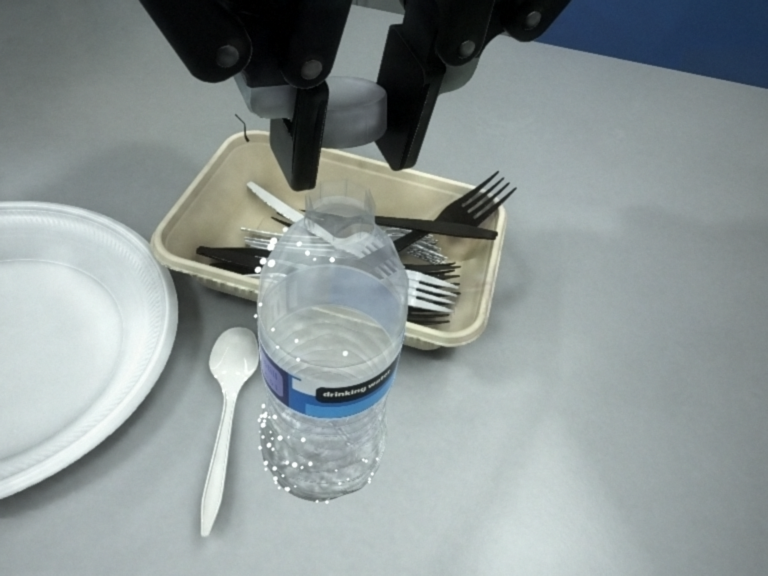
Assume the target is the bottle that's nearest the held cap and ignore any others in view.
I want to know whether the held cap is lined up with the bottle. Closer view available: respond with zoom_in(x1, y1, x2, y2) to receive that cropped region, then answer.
zoom_in(230, 10, 470, 250)
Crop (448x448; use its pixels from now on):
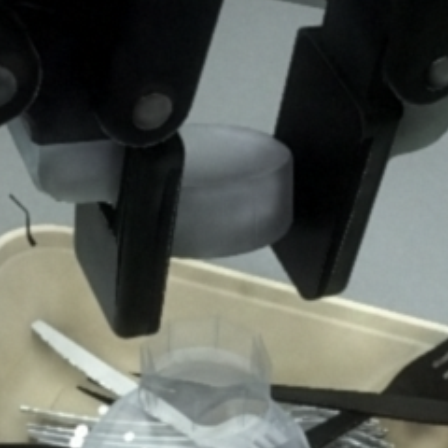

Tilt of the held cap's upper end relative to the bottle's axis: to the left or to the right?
Left

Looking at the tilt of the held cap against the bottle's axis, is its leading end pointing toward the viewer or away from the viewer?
Toward

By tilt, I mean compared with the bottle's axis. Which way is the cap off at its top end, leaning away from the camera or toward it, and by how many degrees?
Away from the camera, 12°

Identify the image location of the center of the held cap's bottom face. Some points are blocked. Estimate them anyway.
(201,224)

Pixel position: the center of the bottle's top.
(208,355)

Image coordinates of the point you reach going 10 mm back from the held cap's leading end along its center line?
(198,163)

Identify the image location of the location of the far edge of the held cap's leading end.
(206,191)

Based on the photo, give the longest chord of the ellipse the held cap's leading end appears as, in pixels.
182 px

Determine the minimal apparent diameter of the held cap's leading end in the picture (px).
71 px

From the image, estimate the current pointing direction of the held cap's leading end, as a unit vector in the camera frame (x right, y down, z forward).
[0.00, 0.80, 0.60]

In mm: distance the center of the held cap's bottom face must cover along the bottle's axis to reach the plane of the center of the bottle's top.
27.9 mm

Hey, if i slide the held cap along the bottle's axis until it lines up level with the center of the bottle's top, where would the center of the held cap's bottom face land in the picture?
(193,355)
